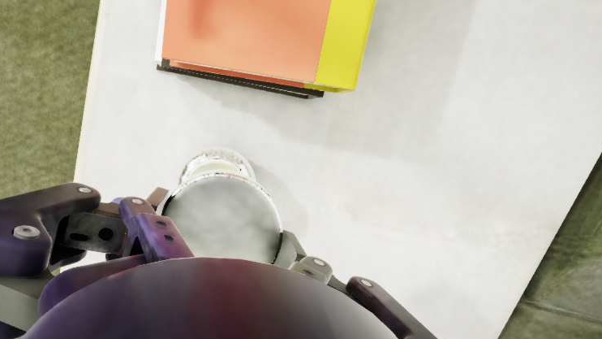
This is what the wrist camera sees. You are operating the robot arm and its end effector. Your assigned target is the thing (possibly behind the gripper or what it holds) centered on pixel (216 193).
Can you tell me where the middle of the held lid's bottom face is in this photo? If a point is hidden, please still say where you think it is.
[220, 228]

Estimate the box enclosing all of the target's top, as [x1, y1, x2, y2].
[183, 160, 248, 224]

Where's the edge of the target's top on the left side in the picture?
[183, 193]

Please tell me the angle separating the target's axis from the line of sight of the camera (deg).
13°

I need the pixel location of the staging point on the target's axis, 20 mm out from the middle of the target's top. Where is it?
[215, 198]

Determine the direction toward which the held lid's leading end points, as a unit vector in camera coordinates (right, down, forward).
[0.00, -0.25, 0.97]

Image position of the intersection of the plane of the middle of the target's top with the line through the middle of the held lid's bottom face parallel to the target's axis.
[220, 180]

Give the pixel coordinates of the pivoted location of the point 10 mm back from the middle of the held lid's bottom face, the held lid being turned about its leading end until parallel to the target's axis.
[220, 234]

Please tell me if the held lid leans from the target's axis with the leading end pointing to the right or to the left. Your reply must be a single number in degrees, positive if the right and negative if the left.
0

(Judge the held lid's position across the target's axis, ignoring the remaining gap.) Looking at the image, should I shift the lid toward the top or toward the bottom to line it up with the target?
Shift it toward the bottom of the image.

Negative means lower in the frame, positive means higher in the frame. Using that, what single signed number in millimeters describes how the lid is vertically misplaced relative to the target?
+12 mm

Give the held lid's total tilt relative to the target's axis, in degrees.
1°
